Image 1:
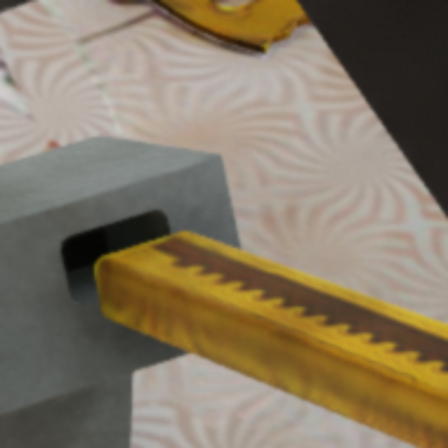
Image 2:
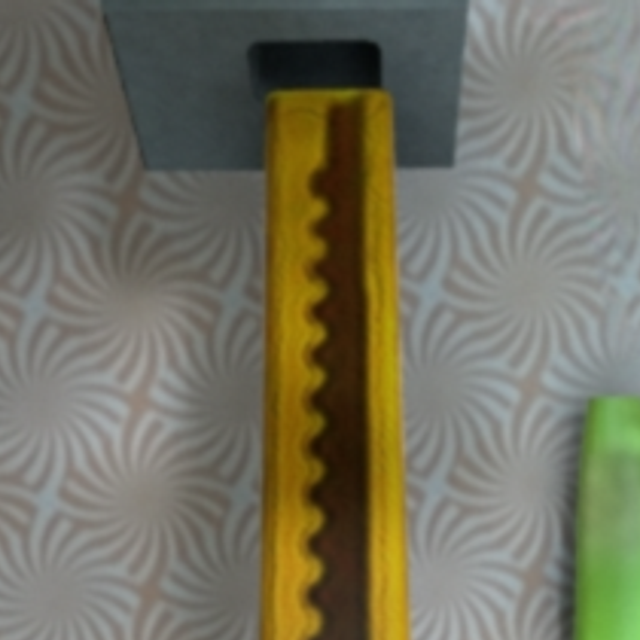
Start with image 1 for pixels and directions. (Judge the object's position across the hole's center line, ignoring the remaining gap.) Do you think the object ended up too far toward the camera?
No

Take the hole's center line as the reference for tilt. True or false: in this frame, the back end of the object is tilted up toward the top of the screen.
False

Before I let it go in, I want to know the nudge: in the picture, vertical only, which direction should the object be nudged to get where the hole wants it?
Up

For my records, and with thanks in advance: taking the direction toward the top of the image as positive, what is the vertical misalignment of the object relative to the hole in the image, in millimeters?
-1.2 mm

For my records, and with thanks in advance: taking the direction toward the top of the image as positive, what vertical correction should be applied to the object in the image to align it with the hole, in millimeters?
+1.2 mm

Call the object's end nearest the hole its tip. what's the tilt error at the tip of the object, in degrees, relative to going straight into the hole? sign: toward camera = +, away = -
+3°
